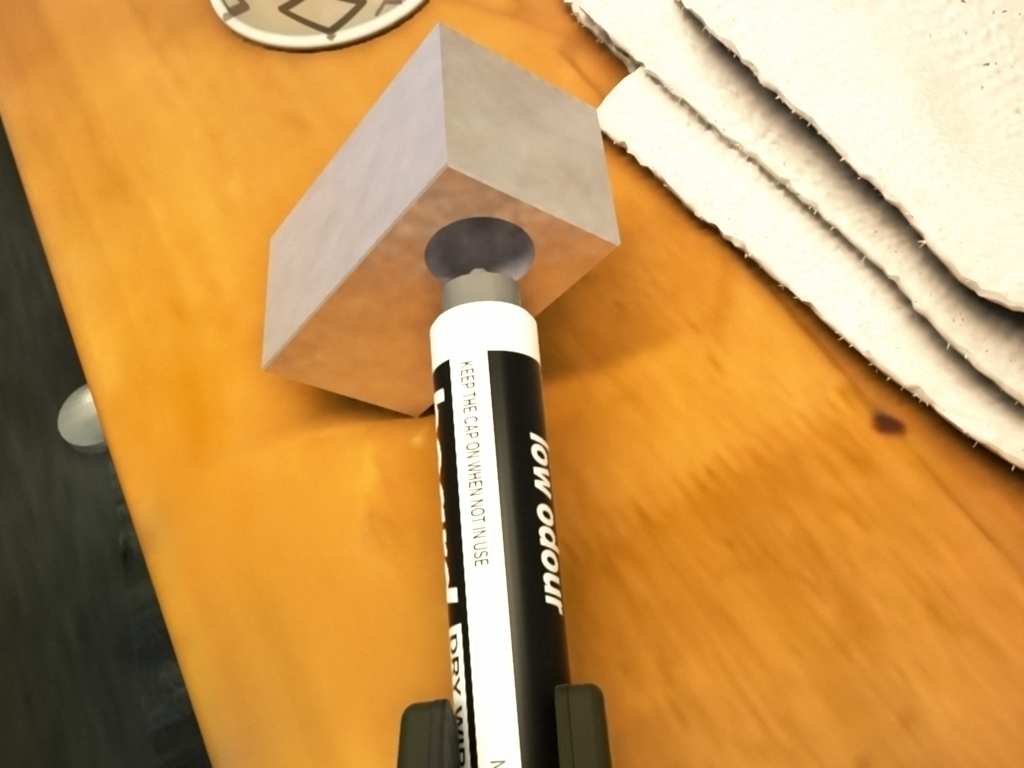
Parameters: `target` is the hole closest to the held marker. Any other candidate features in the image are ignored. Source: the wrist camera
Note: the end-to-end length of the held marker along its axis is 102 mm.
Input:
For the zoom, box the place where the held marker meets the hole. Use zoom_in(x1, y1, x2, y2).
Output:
zoom_in(230, 40, 830, 640)
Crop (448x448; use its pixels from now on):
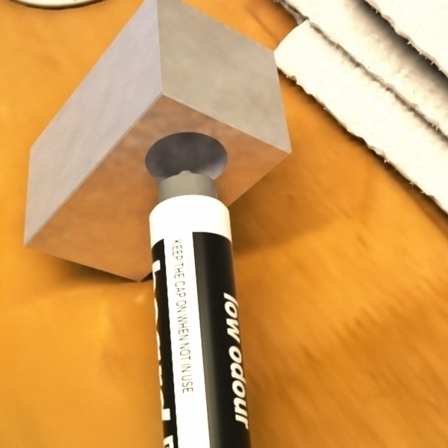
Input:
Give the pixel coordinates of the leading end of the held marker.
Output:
(185, 171)
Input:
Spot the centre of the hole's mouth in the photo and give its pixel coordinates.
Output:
(186, 161)
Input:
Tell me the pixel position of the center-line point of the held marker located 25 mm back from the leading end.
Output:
(193, 271)
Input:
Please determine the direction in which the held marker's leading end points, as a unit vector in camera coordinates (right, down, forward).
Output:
[-0.08, -0.92, 0.38]
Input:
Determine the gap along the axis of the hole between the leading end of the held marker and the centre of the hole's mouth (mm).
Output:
0
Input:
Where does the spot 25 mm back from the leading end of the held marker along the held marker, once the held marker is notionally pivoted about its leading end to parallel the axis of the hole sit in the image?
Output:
(192, 261)
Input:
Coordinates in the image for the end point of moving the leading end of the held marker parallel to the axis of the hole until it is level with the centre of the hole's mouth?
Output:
(185, 170)
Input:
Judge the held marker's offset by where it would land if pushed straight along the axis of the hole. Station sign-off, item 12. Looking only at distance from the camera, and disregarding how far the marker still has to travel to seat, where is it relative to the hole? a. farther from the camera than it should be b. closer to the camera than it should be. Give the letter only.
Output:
a
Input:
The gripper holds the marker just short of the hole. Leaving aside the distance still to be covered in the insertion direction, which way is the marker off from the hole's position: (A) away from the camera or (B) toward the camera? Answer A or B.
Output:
A
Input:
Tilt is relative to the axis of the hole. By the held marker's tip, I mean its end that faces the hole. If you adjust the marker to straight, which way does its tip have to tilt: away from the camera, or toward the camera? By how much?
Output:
Away from the camera, 10.6 degrees
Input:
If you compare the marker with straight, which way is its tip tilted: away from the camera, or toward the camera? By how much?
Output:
Toward the camera, 10.6 degrees
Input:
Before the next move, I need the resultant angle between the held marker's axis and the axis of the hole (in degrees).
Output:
10.6
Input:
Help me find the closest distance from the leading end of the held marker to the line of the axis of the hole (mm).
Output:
3
